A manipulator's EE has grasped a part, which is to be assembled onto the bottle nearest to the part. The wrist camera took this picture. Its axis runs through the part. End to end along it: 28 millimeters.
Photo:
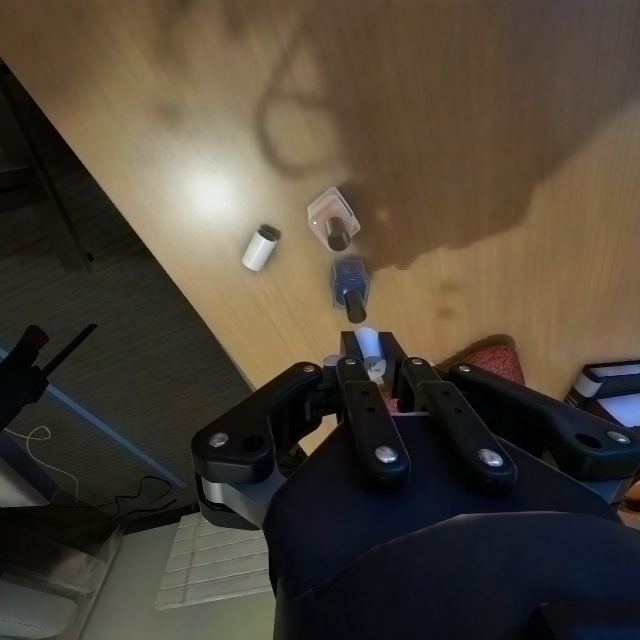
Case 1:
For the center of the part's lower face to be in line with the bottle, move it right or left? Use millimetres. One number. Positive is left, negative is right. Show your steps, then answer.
Leading end at [364, 339], bottle at [357, 315]
Gap along the axis ≈ 23.4 mm
Pushed straight on, it lands at [358, 317]
Its miss has a component of 0.5 px right
Scale that way ≈ 1.49 px/mm
Offset = 0.5 / 1.49 = 0.3 mm
=> 0.3
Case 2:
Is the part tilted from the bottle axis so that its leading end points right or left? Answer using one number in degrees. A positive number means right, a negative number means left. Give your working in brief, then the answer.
Leading end at [364, 339]
20 mm back along its center line: [369, 359]
If it were straight, that would be at [370, 361]
The difference has a component of 0.3 px left
At about 1.83 px/mm, that's 0.3 / 1.83 = 0.2 mm
Its back end leans asin(0.2 / 20) = 1° that way, so its leading end points right
=> 1
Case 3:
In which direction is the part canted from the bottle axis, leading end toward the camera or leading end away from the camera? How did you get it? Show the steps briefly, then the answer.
If it were straight, the part would be seen about 40° from end-on
It's seen about 35° from end-on
Its back end leans 40 - 35 = 5° toward the camera, so its leading end points away from the camera
=> Away
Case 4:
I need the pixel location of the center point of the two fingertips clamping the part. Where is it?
[364, 346]
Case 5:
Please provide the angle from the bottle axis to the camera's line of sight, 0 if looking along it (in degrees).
35°
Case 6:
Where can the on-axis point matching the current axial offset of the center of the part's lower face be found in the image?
[363, 337]
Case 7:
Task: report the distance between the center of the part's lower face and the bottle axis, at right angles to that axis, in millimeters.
1.8 mm
